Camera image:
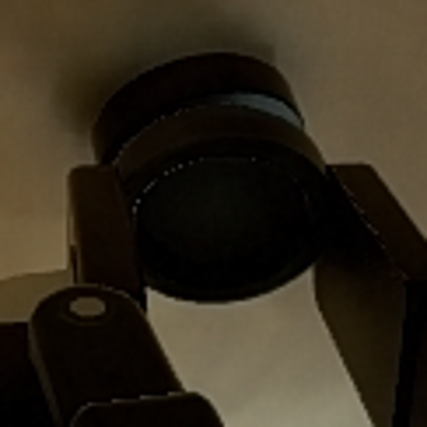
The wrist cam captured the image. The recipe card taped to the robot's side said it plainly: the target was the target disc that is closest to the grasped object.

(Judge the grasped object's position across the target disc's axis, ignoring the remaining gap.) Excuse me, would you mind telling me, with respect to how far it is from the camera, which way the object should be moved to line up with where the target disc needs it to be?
Farther from the camera
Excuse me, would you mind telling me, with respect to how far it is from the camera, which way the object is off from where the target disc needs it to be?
Too near the camera
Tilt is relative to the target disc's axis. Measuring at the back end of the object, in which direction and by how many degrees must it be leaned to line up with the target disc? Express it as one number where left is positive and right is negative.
-6°
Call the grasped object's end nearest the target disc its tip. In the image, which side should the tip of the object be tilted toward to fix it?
Left
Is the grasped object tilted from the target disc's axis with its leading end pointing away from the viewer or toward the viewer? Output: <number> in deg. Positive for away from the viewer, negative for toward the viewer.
+15
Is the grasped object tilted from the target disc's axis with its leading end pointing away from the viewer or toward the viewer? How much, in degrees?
15 degrees away
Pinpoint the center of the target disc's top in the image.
(203, 159)
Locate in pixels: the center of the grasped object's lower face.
(215, 189)
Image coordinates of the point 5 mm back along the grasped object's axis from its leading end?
(219, 214)
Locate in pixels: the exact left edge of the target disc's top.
(101, 191)
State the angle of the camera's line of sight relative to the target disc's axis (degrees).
56
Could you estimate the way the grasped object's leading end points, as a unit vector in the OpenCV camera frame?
[-0.01, -0.58, 0.82]
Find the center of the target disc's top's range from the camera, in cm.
18.0 cm
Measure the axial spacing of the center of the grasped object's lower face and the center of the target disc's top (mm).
7.7
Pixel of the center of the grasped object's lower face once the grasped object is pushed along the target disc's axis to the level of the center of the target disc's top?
(202, 147)
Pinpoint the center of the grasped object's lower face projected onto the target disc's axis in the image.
(217, 201)
